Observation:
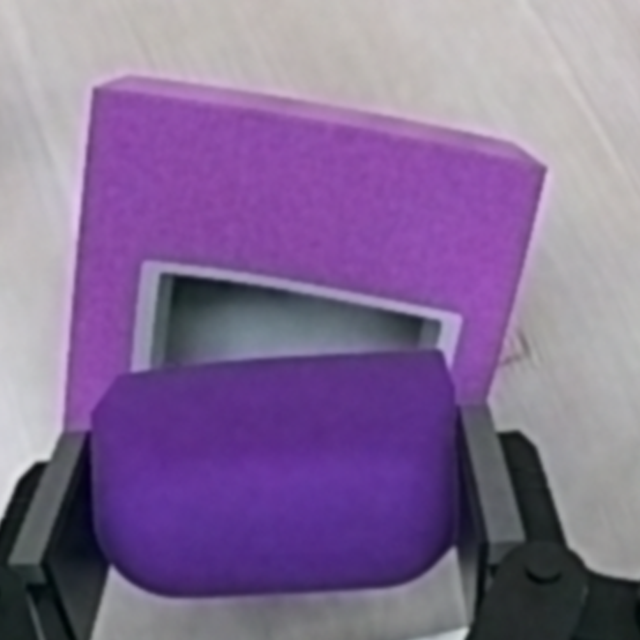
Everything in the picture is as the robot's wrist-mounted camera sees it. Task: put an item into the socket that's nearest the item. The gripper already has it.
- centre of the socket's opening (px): (290, 361)
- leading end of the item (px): (284, 431)
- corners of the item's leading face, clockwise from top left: (115, 367), (444, 343), (447, 492), (139, 509)
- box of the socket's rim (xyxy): [144, 268, 445, 449]
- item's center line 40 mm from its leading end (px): (270, 539)
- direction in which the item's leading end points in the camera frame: [0.14, -0.38, 0.91]
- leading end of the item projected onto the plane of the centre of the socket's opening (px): (292, 359)
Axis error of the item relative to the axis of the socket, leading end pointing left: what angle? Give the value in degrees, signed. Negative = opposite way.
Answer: 0
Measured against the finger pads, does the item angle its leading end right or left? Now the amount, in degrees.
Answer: 0°
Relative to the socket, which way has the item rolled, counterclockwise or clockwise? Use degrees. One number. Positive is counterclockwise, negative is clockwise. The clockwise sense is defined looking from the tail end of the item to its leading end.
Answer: 15
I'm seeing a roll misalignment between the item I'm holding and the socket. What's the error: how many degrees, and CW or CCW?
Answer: 15° CCW
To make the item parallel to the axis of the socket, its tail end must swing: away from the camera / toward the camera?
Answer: away
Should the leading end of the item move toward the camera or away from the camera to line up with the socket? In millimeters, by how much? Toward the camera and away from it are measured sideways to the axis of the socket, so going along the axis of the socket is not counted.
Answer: away, 0.5 mm
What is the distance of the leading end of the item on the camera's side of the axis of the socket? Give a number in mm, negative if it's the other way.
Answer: 0.5
